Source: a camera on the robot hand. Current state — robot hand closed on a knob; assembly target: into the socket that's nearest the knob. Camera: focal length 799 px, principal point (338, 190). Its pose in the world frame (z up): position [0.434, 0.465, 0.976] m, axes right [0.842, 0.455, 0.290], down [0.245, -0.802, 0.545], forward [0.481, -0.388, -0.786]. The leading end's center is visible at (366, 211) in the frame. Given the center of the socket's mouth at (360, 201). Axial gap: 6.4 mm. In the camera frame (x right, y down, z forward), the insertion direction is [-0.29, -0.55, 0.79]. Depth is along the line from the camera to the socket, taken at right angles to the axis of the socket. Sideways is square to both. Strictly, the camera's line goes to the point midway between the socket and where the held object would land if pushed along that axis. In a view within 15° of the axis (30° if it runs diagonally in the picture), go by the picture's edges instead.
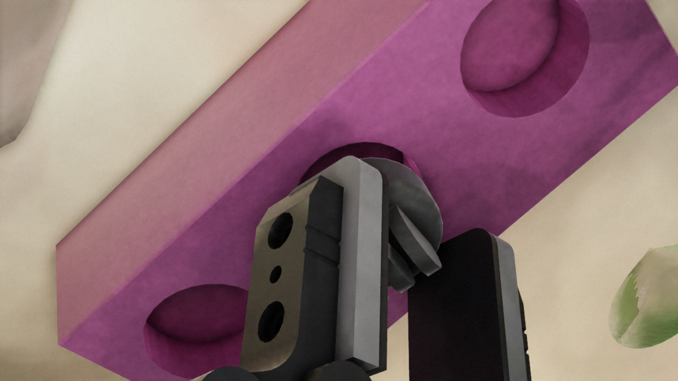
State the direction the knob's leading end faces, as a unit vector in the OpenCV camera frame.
[-0.25, -0.58, 0.78]
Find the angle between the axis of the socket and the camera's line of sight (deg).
40
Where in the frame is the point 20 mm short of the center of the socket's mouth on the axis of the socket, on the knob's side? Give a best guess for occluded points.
(393, 259)
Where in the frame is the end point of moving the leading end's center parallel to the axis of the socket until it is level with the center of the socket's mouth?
(356, 194)
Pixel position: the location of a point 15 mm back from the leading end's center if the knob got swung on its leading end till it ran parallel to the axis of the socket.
(391, 257)
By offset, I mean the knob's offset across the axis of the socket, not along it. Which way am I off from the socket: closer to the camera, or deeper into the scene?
Closer to the camera.
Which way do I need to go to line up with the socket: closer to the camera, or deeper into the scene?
Deeper into the scene.
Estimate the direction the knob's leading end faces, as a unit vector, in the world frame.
[0.02, 0.05, -1.00]
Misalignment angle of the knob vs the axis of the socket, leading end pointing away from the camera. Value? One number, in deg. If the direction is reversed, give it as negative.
-1
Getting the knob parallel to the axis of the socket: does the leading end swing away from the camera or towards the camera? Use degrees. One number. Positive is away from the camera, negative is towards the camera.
1
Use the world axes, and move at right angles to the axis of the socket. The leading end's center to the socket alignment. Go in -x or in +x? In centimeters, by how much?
0.2 cm +x
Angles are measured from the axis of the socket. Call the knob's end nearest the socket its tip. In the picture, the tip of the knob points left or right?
right
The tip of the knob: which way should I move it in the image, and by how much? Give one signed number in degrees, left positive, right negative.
3°
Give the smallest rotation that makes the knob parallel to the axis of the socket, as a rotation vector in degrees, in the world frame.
[-3, 1, 0]
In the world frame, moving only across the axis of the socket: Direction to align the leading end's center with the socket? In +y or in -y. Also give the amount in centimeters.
0.1 cm -y
